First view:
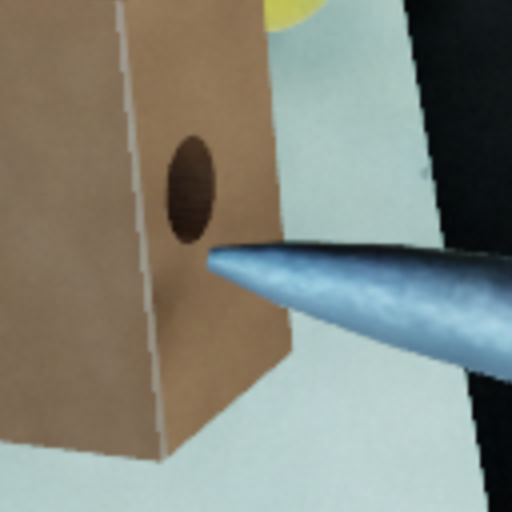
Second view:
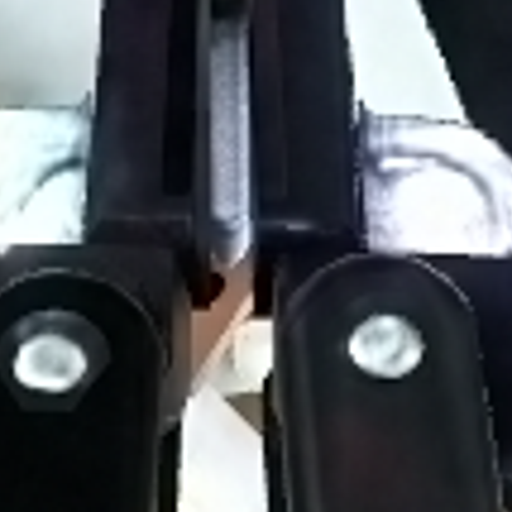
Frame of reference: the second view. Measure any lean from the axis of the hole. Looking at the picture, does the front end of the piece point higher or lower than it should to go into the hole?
lower
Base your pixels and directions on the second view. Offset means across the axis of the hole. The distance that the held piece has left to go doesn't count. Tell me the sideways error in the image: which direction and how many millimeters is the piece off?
Right, 4.8 mm
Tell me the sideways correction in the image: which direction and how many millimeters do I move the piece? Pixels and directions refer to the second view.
Left, 4.8 mm
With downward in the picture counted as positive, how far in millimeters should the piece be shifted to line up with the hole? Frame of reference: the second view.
+2.9 mm
